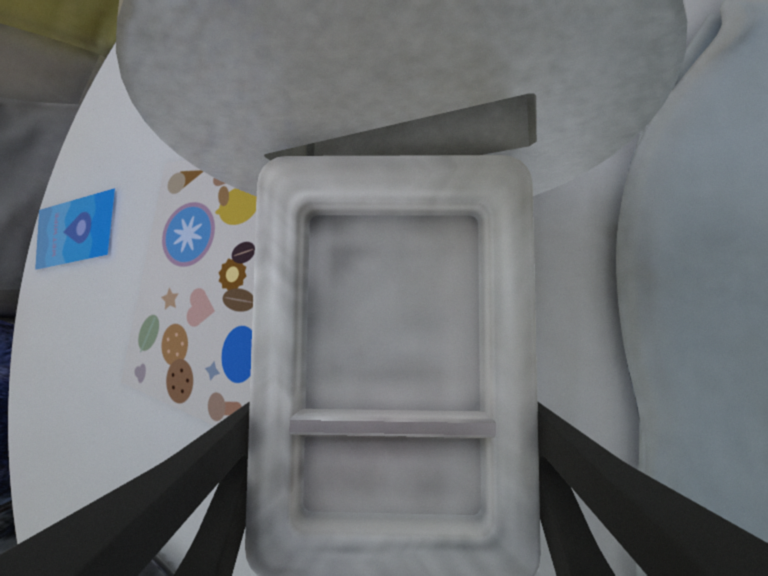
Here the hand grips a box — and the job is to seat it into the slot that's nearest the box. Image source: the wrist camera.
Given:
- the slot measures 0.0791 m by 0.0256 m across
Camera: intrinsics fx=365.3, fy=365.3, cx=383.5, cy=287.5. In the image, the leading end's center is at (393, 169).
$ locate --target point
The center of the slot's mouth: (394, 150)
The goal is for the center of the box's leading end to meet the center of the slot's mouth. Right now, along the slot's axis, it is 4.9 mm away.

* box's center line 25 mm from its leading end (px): (393, 250)
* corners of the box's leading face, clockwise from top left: (268, 153), (521, 152), (497, 182), (291, 183)
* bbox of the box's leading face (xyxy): [268, 152, 521, 183]
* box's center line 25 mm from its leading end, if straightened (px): (393, 249)
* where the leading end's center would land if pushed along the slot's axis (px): (393, 154)

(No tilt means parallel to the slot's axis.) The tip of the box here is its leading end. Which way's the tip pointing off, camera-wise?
Toward the camera.

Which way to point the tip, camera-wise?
Away from the camera.

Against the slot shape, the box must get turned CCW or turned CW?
CCW

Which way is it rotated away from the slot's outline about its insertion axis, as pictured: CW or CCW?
CW

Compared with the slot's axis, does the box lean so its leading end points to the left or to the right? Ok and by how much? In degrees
0.2° right

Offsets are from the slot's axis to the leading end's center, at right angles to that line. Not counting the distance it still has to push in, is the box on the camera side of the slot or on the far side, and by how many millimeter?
On the far side, 2.7 mm.

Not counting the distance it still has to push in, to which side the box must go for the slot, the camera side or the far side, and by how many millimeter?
To the camera side, 2.7 mm.
